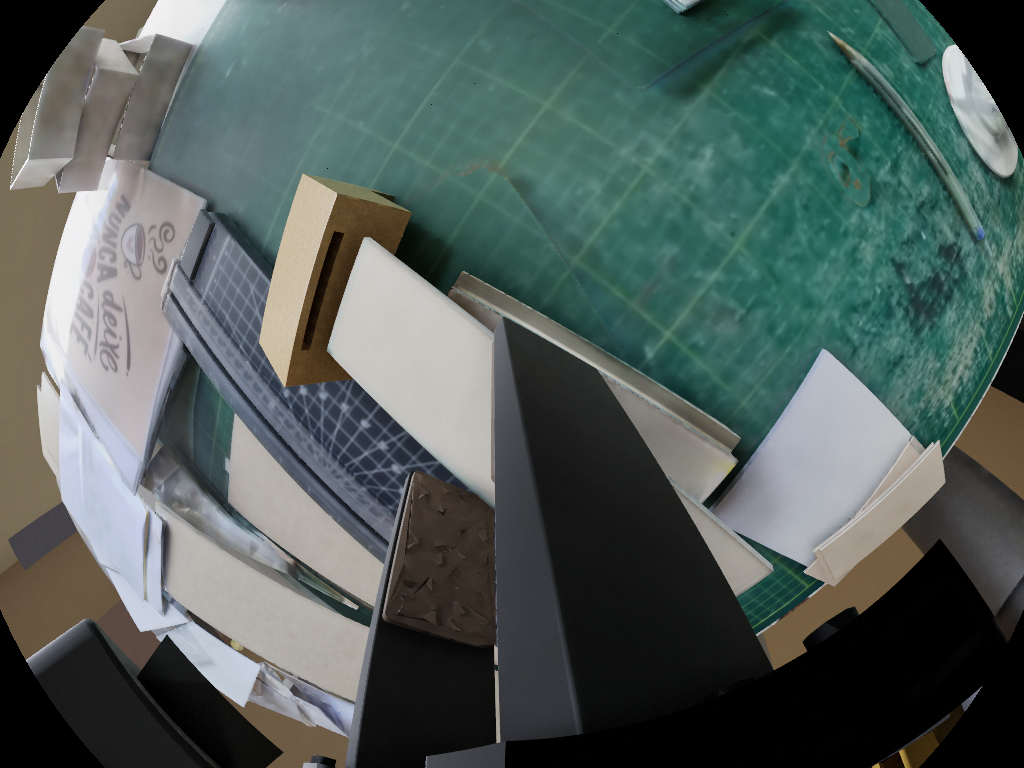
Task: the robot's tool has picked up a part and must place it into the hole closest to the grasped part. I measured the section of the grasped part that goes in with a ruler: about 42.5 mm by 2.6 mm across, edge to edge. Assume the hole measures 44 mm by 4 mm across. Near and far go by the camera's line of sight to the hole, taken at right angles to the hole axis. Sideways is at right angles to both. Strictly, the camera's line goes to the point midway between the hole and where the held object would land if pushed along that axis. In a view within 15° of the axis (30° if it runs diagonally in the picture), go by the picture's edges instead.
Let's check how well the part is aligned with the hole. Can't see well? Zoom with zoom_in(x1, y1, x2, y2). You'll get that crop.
zoom_in(190, 130, 570, 510)
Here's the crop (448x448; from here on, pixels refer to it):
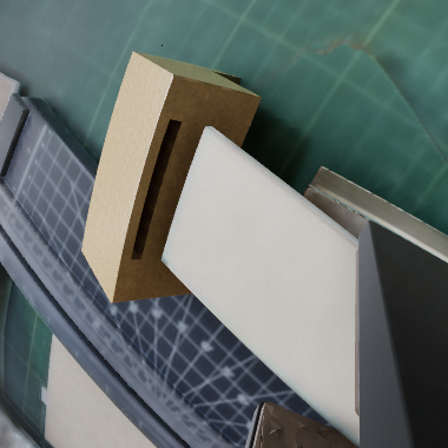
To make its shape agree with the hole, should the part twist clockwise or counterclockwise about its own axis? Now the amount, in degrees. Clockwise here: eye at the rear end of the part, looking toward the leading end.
clockwise, 5 degrees
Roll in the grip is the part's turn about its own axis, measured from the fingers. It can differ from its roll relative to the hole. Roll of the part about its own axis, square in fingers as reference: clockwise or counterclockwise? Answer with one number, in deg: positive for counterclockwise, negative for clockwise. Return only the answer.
7
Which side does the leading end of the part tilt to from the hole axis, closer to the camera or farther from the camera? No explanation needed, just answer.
closer
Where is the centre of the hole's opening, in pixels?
(152,193)
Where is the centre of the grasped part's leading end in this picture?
(181,196)
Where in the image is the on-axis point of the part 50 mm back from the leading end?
(314,316)
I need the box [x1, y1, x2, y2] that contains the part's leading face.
[161, 124, 207, 258]
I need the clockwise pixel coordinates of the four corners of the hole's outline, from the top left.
(169,119), (182,121), (141,259), (130,259)
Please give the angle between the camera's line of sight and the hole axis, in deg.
36 degrees
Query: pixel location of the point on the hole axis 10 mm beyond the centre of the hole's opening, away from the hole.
(166,209)
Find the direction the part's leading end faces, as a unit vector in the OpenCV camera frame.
[-0.76, -0.62, 0.20]
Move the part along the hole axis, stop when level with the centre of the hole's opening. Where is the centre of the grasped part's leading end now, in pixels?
(164,179)
